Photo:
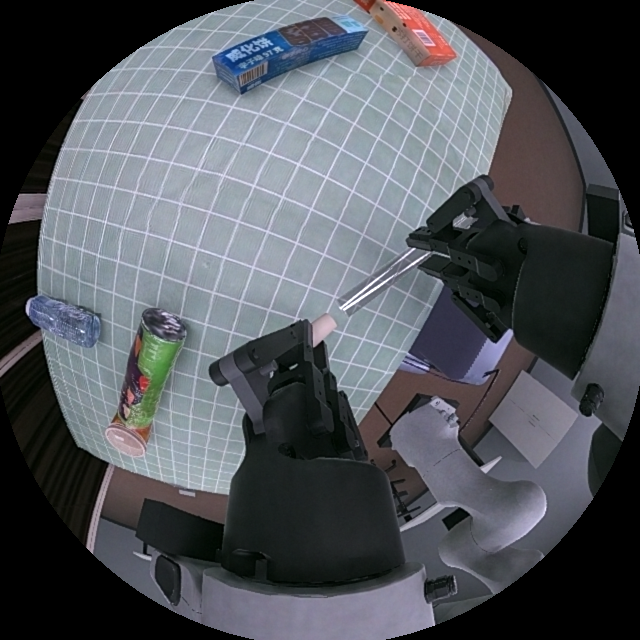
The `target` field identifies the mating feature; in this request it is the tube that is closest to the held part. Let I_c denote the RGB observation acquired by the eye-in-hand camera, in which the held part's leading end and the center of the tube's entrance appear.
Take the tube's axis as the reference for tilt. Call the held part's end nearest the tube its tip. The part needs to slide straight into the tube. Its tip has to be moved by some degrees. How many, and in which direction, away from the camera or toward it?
7 degrees, toward the camera.
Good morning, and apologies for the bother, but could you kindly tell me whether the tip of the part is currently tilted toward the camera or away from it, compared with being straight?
Away
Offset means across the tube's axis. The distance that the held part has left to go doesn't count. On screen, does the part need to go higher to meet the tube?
Yes
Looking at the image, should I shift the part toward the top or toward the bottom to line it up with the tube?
Shift it toward the top of the image.
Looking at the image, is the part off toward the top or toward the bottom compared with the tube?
It's off toward the bottom of the image.
